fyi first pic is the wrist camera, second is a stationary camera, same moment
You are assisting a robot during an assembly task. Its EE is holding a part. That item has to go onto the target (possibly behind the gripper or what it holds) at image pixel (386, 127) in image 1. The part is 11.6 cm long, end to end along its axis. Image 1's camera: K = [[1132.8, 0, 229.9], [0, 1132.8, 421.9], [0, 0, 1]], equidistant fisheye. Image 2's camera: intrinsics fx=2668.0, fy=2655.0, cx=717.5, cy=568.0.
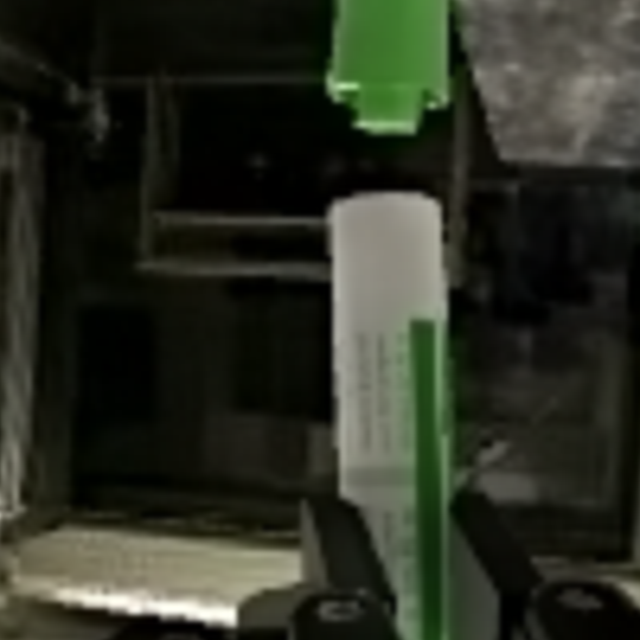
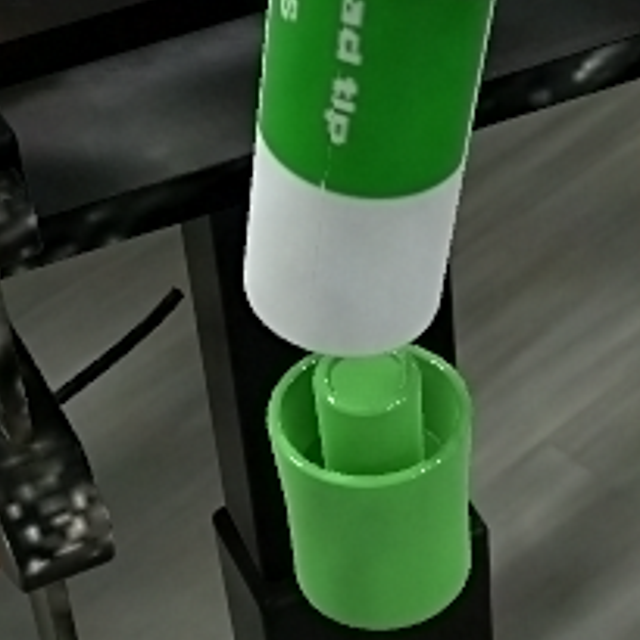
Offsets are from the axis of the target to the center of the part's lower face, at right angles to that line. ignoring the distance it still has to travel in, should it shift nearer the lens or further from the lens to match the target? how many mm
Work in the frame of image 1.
nearer the lens, 2.0 mm

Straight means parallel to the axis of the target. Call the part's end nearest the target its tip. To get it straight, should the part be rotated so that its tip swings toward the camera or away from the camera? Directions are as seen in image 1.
Toward the camera

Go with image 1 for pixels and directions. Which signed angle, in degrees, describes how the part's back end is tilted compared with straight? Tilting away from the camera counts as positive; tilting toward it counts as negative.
-7°

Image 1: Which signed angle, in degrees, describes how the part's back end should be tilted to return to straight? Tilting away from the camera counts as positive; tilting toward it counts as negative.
+7°

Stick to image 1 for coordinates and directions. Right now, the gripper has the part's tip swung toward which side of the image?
Left

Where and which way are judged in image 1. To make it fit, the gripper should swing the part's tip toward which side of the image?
Right
